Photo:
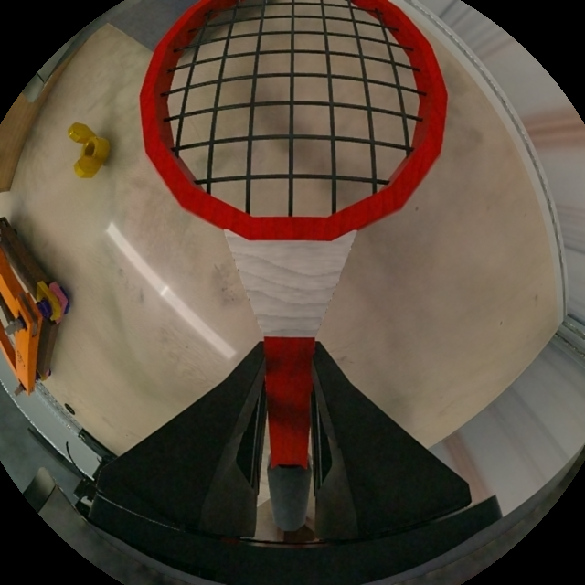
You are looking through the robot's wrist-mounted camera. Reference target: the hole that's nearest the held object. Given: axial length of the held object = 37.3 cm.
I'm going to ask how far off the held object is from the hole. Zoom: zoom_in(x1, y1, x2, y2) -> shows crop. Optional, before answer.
zoom_in(240, 470, 340, 570)
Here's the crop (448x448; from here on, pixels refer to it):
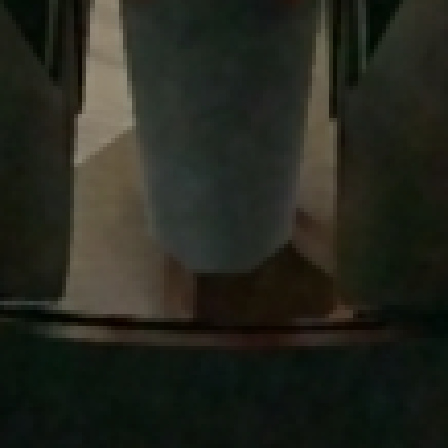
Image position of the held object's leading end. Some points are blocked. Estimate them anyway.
(221, 217)
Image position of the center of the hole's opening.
(260, 283)
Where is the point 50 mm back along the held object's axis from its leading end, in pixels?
(220, 99)
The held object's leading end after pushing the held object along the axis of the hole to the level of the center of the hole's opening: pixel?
(223, 223)
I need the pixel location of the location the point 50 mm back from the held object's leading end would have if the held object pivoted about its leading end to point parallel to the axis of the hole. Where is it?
(198, 138)
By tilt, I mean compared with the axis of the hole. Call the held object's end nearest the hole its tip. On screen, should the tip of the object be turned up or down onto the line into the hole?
up
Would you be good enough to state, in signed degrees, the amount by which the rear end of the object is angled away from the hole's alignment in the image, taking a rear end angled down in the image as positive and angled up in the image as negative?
-8°
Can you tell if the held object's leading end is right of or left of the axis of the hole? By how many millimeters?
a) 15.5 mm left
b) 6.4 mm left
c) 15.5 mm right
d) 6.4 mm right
b
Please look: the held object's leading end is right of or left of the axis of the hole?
left
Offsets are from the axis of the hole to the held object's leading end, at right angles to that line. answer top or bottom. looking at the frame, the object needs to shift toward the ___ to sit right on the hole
bottom
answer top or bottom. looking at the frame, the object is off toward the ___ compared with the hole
top
